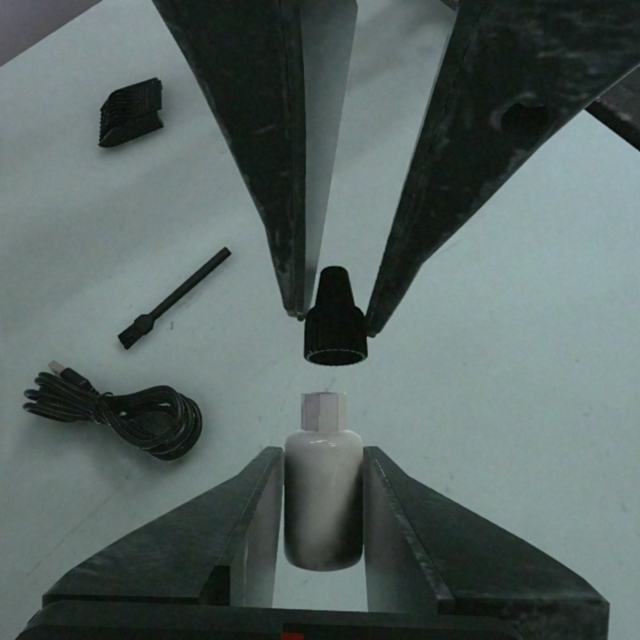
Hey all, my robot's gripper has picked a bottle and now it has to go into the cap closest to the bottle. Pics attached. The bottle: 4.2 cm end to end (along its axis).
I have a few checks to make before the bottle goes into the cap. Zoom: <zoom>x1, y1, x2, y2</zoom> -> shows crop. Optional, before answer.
<zoom>200, 330, 450, 580</zoom>
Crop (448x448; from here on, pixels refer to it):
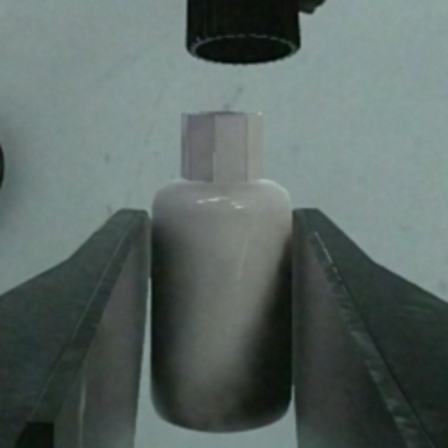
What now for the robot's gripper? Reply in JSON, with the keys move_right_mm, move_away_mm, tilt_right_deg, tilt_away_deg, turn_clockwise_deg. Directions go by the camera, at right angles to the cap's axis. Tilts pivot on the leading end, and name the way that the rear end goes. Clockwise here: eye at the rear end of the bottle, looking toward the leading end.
{"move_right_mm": 3.2, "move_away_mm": -9.3, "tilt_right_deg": 1, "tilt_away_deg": -15, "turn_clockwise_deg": 0}
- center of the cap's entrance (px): (243, 50)
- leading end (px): (221, 112)
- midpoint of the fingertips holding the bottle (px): (221, 304)
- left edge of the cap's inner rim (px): (194, 51)
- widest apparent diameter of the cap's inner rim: 97 px
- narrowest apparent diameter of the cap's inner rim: 28 px
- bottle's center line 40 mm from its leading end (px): (220, 399)
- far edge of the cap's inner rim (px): (243, 64)
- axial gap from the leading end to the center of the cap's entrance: 6.5 mm
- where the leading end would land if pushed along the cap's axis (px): (221, 69)
